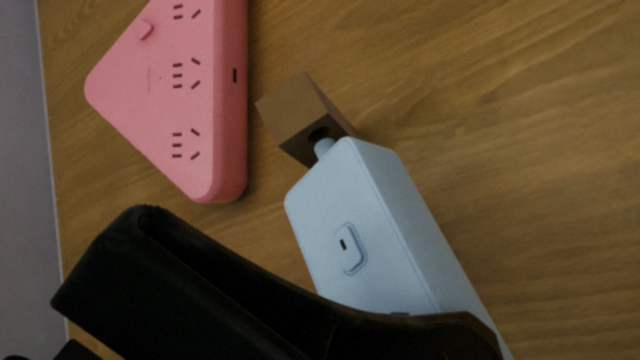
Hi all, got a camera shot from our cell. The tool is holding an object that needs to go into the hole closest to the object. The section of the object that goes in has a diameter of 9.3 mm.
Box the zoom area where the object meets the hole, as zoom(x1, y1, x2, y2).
zoom(280, 110, 390, 220)
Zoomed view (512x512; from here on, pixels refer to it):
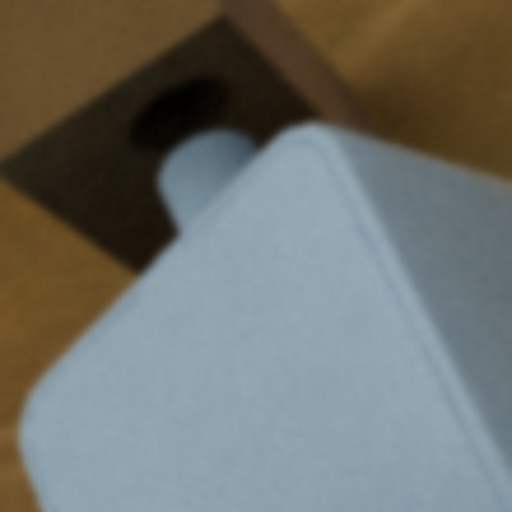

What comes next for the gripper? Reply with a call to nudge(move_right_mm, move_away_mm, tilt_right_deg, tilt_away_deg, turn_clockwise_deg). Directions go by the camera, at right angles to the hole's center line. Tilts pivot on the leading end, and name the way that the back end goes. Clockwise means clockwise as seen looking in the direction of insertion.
nudge(0.2, -4.4, 3, 9, 0)
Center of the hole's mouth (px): (181, 114)
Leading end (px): (204, 162)
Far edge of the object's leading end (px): (219, 188)
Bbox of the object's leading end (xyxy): [155, 125, 254, 197]
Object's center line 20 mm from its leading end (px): (288, 336)
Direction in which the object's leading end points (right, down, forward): [-0.35, -0.77, 0.53]
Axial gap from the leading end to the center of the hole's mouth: 3 mm
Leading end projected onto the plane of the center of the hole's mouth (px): (190, 135)
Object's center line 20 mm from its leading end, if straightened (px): (307, 345)
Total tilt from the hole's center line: 10 degrees
